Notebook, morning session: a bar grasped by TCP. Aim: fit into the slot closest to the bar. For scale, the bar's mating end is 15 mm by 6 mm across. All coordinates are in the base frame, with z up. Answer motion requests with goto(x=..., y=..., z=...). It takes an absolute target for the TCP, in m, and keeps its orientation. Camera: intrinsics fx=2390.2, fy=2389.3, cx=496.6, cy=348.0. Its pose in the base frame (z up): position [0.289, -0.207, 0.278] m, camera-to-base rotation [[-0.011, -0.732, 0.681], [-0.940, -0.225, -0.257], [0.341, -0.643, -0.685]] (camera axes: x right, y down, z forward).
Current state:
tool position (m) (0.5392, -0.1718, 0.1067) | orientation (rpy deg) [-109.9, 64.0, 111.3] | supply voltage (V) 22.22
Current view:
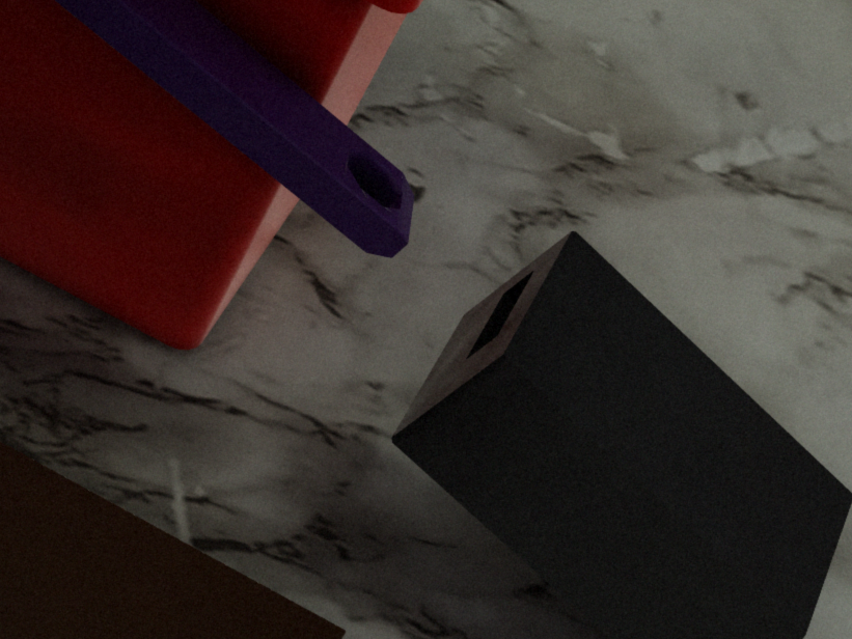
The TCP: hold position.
goto(x=0.5392, y=-0.1718, z=0.1067)
